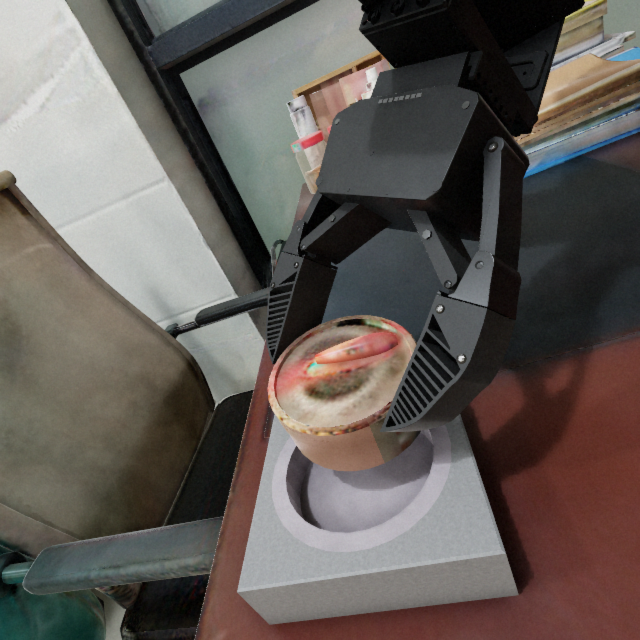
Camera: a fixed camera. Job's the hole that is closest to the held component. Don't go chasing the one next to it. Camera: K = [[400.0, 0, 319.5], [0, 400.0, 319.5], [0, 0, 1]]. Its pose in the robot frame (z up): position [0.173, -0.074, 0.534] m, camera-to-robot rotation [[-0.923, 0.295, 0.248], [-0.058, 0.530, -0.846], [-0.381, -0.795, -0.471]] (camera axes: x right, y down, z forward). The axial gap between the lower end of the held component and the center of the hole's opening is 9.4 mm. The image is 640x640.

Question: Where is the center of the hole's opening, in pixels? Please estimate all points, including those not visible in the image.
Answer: [356, 456]
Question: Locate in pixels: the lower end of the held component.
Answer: [357, 406]
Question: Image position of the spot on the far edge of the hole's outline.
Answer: [334, 410]
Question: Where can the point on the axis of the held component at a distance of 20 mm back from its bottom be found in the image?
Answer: [347, 382]
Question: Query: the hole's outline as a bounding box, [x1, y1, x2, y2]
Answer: [286, 399, 433, 532]
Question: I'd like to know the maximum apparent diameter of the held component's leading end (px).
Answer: 142
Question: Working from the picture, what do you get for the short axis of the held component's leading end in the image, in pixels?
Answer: 111
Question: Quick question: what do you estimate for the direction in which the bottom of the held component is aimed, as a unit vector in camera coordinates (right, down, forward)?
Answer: [0.31, 0.74, 0.59]
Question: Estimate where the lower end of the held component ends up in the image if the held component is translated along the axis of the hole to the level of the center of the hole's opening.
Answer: [362, 418]
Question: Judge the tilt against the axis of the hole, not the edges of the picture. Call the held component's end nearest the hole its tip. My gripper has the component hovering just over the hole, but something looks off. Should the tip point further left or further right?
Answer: Further right.
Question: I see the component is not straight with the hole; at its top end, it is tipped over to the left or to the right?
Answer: It is tipped to the right.
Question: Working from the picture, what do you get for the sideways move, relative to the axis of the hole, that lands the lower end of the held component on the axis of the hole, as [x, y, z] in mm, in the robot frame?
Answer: [4.5, 24.9, 0.0]
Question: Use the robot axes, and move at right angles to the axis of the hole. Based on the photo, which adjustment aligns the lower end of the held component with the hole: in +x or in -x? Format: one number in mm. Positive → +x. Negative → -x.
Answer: +4.5
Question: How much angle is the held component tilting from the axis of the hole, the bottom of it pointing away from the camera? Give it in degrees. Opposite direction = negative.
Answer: +8.1
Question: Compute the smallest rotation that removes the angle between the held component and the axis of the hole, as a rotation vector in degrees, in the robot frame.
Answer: [7, 4, 0]
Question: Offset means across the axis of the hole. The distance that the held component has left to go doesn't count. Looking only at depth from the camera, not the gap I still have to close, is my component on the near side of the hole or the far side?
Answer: It's on the far side.
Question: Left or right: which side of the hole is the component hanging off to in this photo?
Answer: right
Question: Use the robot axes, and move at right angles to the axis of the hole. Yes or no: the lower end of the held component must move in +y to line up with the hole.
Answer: Yes
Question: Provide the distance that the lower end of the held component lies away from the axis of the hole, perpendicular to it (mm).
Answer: 25.3
